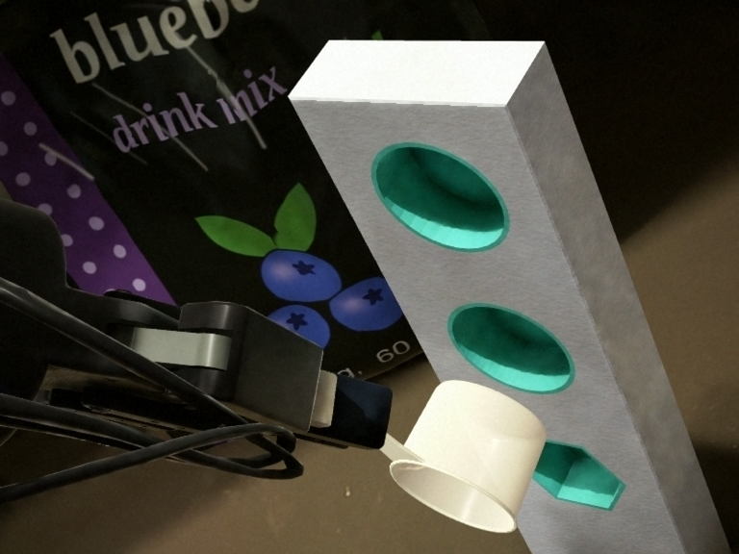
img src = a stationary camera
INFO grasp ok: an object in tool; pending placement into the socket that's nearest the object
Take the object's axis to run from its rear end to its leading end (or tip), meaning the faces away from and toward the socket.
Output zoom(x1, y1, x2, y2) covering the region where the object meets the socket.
zoom(340, 244, 650, 554)
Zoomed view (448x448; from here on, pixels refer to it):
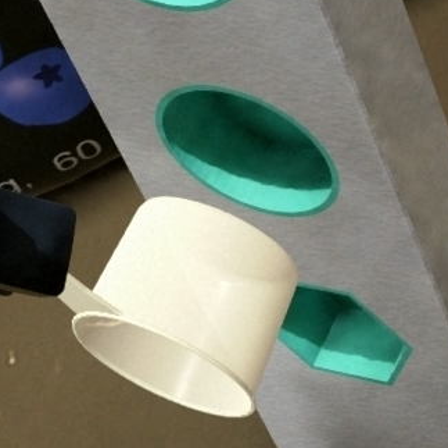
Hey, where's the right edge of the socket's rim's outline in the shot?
[328, 196]
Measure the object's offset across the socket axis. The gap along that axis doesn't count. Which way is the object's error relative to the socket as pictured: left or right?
Right
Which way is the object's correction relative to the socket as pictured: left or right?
Left
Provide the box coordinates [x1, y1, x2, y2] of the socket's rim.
[162, 90, 331, 211]
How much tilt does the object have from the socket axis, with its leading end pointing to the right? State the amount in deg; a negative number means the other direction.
-3
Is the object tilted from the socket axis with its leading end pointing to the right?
No
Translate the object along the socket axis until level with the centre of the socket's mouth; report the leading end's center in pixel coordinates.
[250, 183]
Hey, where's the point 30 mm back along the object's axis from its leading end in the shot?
[172, 343]
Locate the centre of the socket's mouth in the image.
[245, 152]
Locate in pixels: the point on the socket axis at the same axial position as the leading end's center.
[215, 209]
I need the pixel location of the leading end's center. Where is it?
[220, 240]
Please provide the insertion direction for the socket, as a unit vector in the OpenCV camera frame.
[0.46, -0.73, 0.51]
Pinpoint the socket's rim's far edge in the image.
[224, 193]
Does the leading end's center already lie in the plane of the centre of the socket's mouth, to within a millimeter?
No
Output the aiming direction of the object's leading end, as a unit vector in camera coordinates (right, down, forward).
[0.43, -0.82, 0.39]
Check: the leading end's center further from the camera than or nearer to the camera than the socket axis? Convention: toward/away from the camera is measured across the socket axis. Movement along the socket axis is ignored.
Further
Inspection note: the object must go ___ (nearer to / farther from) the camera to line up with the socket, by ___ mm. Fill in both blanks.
Nearer to, 12.7 mm
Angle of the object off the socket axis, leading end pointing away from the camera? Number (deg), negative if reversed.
-8
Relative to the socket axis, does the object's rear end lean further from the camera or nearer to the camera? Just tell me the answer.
Further
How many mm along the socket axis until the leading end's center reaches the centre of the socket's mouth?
18.9 mm
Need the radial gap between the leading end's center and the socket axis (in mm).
13.5 mm
